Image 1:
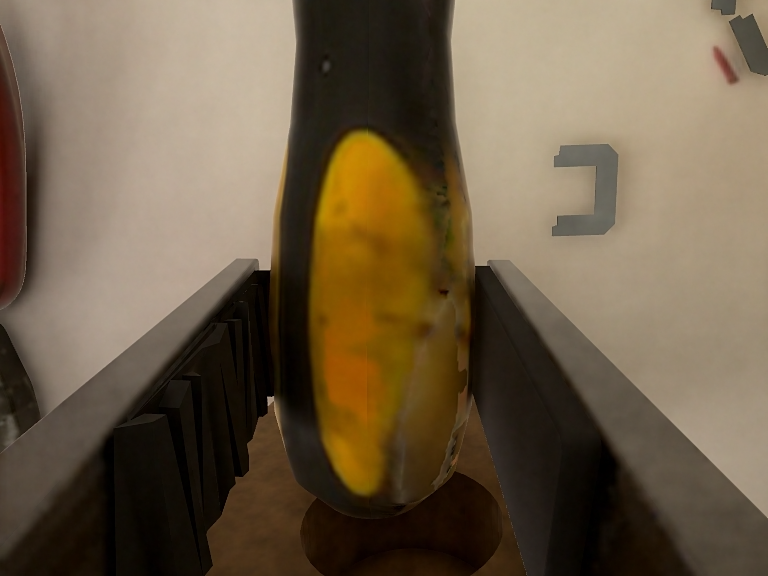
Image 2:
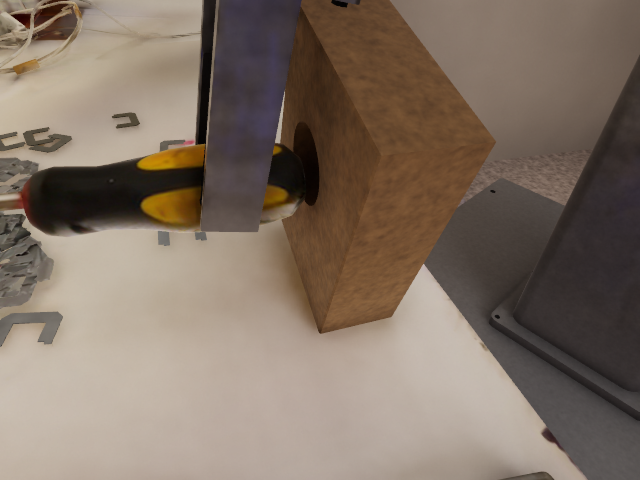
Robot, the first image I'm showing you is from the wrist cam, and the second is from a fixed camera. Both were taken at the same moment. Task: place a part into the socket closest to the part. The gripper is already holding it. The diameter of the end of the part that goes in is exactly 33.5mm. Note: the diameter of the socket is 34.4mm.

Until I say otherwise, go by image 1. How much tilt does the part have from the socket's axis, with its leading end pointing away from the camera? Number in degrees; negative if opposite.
-1
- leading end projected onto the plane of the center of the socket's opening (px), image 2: x=308, y=178
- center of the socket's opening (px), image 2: x=305, y=164
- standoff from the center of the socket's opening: 2.4 mm
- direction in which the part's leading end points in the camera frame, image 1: [-0.02, 0.99, 0.16]
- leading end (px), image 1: x=372, y=493
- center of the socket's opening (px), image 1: x=401, y=516
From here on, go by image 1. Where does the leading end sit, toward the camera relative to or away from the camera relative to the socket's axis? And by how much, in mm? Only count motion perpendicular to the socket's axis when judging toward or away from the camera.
away, 3.9 mm
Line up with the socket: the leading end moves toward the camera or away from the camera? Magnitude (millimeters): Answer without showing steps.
toward, 3.9 mm
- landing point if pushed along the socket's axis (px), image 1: x=373, y=505
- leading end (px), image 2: x=302, y=178
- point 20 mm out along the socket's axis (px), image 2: x=257, y=170
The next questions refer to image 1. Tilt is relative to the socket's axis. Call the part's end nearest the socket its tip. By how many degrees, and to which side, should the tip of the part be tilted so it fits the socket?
5° to the right
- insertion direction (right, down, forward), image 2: [0.94, -0.16, 0.29]
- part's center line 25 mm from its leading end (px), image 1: x=374, y=358
